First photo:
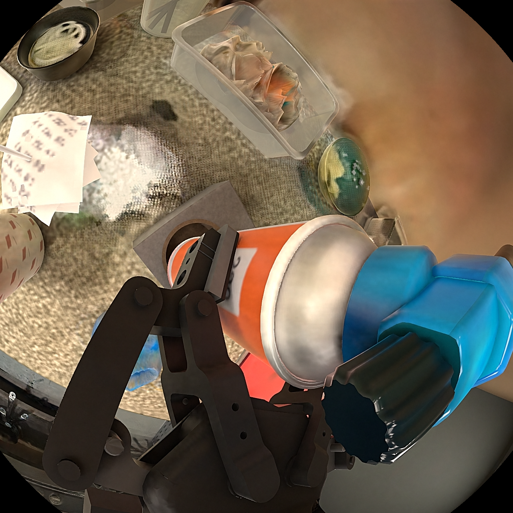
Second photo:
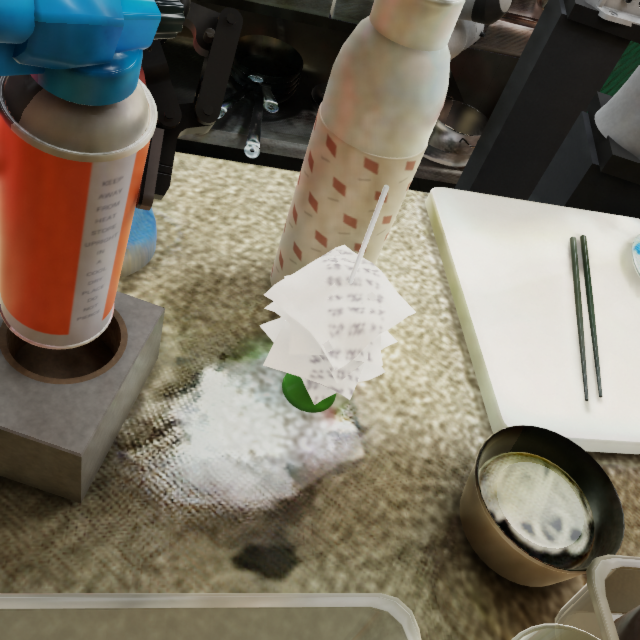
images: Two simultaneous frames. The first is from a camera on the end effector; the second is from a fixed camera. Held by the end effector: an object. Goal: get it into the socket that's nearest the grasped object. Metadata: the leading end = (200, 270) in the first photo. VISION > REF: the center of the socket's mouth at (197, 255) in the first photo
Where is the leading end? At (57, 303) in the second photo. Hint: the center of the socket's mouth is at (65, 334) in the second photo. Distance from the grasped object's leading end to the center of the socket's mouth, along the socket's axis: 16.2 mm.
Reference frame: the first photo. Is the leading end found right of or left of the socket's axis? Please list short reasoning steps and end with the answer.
Leading end at (200, 270), socket at (197, 255)
Gap along the axis ≈ 16.2 mm
Pushed straight in, it lands at (195, 266)
Its miss has a component of 2.6 px left
Scale that way ≈ 0.92 px/mm
Offset = 2.6 / 0.92 = 2.8 mm
So: left
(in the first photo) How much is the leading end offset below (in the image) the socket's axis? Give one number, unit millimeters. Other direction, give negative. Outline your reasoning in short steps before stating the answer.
Leading end at (200, 270), socket at (197, 255)
Gap along the axis ≈ 16.2 mm
Pushed straight in, it lands at (195, 266)
Its miss has a component of 11.2 px down in the image
Scale that way ≈ 0.94 px/mm
Offset = 11.2 / 0.94 = 11.9 mm
So: 11.9
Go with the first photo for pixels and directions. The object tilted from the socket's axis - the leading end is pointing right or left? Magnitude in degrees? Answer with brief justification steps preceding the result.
Leading end at (200, 270)
50 mm back along its center line: (220, 276)
If it were straight, that would be at (219, 286)
The difference has a component of 1.0 px right
At about 1.21 px/mm, that's 1.0 / 1.21 = 0.8 mm
Its tail end leans asin(0.8 / 50) = 1° that way, so its leading end points left
So: left, 1°
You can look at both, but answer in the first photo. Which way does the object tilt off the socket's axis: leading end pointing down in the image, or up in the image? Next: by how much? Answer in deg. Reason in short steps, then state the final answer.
Leading end at (200, 270)
50 mm back along its center line: (220, 276)
If it were straight, that would be at (219, 286)
The difference has a component of 10.1 px up in the image
At about 1.22 px/mm, that's 10.1 / 1.22 = 8.3 mm
Its tail end leans asin(8.3 / 50) = 10° that way, so its leading end points down in the image
So: down, 10°
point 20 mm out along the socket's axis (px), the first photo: (203, 259)
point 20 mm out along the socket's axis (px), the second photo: (64, 313)
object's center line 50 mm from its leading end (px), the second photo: (63, 253)
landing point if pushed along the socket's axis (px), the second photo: (58, 320)
